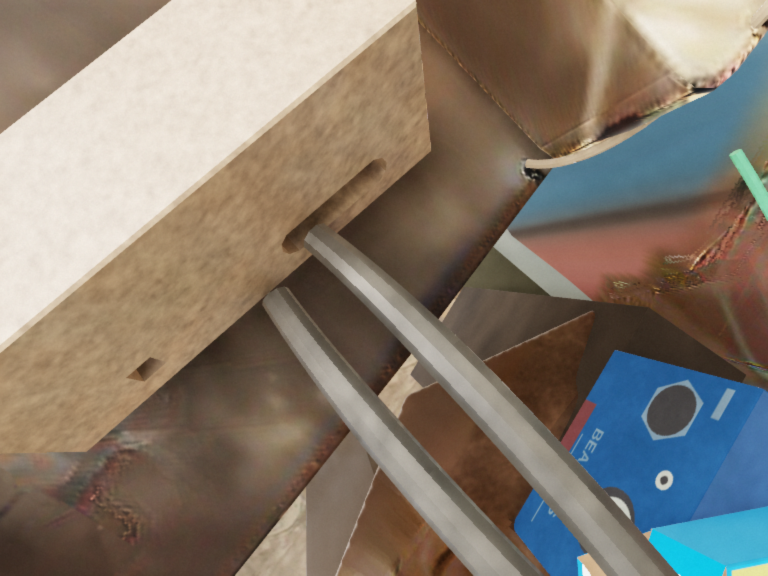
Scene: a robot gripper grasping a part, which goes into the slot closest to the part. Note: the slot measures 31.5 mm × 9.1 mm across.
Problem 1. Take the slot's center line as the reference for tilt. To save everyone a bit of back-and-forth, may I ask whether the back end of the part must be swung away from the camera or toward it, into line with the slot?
Away
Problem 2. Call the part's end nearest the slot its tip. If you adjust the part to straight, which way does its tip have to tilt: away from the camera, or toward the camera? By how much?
Toward the camera, 2 degrees
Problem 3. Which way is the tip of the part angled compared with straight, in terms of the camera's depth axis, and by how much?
Away from the camera, 2°
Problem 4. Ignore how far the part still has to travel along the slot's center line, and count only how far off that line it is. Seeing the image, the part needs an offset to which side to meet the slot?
The right
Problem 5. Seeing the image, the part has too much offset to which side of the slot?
The left
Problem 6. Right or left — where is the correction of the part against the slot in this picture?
Right
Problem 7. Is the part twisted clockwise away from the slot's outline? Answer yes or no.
No
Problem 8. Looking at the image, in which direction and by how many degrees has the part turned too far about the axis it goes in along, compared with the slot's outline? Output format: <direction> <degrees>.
counterclockwise 27
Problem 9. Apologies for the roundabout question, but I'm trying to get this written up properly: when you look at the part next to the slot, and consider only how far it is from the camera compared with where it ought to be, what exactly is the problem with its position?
It's too far from the camera
